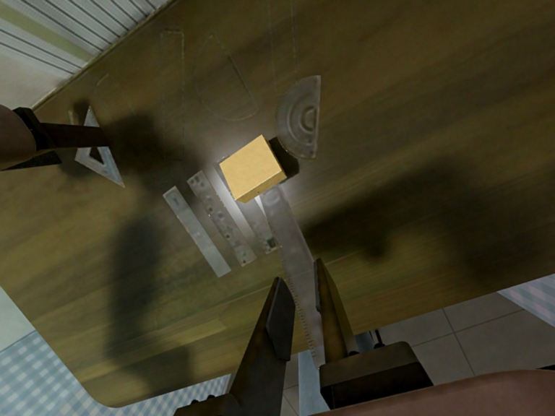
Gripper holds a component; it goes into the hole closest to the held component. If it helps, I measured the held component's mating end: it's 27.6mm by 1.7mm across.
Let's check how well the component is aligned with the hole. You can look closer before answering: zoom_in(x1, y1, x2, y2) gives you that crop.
zoom_in(230, 150, 350, 270)
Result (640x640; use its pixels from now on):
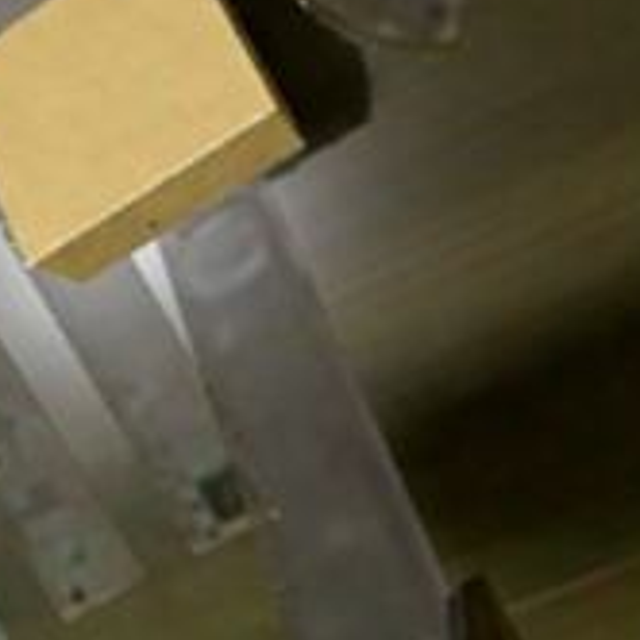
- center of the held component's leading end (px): [210, 207]
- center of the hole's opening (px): [210, 190]
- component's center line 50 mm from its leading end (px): [281, 393]
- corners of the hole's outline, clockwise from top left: [147, 224], [266, 149], [273, 156], [156, 229]
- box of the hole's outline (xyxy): [147, 149, 273, 229]
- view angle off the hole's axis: 65.8 degrees
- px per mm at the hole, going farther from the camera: 1.9
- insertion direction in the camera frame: [-0.43, -0.85, 0.29]
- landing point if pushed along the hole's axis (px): [203, 194]
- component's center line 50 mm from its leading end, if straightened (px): [314, 411]
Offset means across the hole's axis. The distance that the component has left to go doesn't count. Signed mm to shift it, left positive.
-1.7 mm
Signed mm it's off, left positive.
1.7 mm
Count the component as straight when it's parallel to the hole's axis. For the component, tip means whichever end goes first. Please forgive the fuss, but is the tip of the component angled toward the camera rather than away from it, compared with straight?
No
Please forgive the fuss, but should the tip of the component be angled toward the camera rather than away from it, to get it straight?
Yes
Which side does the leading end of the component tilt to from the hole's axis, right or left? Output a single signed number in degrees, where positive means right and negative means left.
4.4
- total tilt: 19.9 degrees
